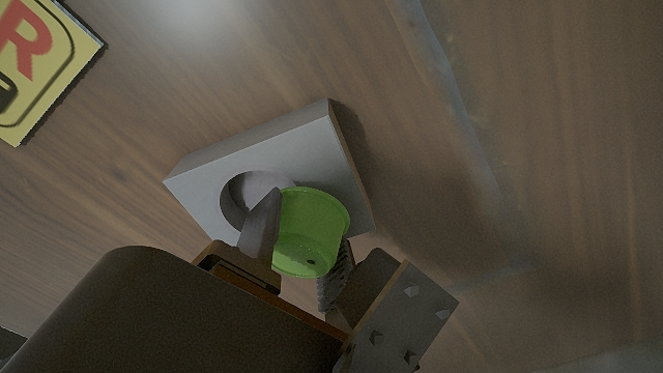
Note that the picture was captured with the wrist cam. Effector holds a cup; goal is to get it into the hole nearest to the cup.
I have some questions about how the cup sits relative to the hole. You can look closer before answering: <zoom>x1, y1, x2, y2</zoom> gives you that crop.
<zoom>160, 33, 500, 373</zoom>
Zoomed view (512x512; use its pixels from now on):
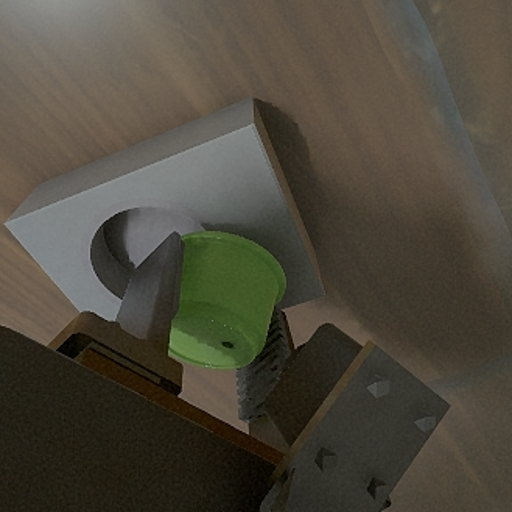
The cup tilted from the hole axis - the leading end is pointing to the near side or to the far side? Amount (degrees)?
15 deg to the near side
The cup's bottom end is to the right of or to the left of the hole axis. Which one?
Right
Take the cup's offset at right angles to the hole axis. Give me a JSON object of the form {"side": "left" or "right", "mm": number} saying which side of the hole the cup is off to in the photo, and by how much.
{"side": "right", "mm": 27.5}
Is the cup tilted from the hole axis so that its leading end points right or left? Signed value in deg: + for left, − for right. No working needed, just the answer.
-8
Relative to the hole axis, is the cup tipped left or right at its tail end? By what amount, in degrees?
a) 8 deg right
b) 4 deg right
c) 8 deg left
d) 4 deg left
c
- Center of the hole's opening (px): [156, 262]
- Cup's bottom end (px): [223, 274]
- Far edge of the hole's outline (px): [150, 309]
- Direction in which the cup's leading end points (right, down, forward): [0.17, -0.71, 0.68]
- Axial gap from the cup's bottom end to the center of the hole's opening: 7.7 mm
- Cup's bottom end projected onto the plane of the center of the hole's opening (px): [224, 262]
